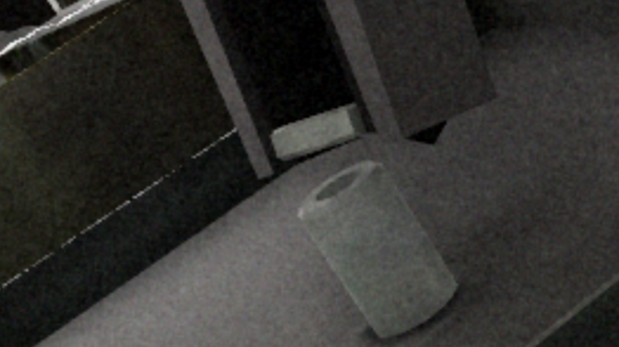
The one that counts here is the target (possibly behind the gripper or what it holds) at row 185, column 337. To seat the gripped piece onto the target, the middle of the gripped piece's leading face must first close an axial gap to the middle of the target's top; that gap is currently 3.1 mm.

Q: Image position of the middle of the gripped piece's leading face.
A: (354,138)
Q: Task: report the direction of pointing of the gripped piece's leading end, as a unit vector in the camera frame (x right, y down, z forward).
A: [0.31, 0.95, 0.04]
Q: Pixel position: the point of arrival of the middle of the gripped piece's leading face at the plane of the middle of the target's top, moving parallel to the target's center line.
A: (368,161)
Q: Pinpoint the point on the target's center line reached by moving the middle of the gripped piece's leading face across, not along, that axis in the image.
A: (322,162)
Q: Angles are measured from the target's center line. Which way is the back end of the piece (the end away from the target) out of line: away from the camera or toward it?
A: Away from the camera
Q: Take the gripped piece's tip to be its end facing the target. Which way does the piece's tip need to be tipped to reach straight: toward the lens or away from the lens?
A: Away from the lens, by 14°.
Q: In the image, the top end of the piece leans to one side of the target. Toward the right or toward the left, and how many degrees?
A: Toward the right, 14°
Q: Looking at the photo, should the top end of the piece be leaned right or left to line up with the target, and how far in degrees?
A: Left, 14°
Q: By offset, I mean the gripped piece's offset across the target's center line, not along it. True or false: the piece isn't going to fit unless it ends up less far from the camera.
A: True
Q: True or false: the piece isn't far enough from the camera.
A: False
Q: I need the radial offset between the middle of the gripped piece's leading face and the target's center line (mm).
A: 4.8 mm
